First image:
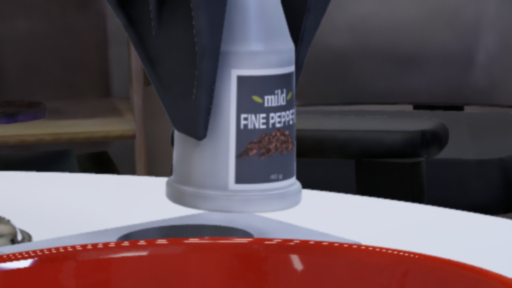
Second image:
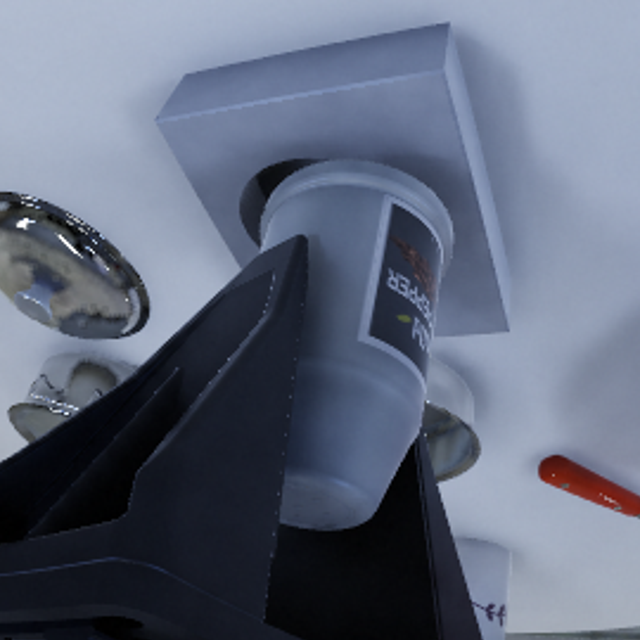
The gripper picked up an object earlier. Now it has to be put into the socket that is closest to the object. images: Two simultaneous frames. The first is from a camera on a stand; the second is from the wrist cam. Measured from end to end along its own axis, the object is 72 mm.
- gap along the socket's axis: 15 mm

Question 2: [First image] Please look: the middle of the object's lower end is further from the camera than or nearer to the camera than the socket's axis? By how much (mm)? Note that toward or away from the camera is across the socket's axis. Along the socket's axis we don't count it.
nearer, 8 mm
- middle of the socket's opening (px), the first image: (184, 239)
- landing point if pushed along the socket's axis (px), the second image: (367, 191)
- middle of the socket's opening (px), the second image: (322, 223)
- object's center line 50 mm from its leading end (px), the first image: (238, 51)
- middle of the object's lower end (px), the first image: (233, 199)
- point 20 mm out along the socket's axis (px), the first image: (182, 181)

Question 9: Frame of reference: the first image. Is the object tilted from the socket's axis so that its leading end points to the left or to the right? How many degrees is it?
left, 4°

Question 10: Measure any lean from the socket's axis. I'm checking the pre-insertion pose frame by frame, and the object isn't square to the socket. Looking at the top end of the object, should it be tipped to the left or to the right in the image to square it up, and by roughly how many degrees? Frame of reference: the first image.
To the left, about 4°
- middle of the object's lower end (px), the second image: (357, 231)
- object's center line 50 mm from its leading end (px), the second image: (318, 403)
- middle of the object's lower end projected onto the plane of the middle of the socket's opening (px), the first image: (234, 242)
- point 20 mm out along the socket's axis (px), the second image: (306, 278)

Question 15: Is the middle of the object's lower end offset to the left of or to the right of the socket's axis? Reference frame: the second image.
right

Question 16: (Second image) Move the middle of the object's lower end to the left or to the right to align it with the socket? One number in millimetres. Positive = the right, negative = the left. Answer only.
-9
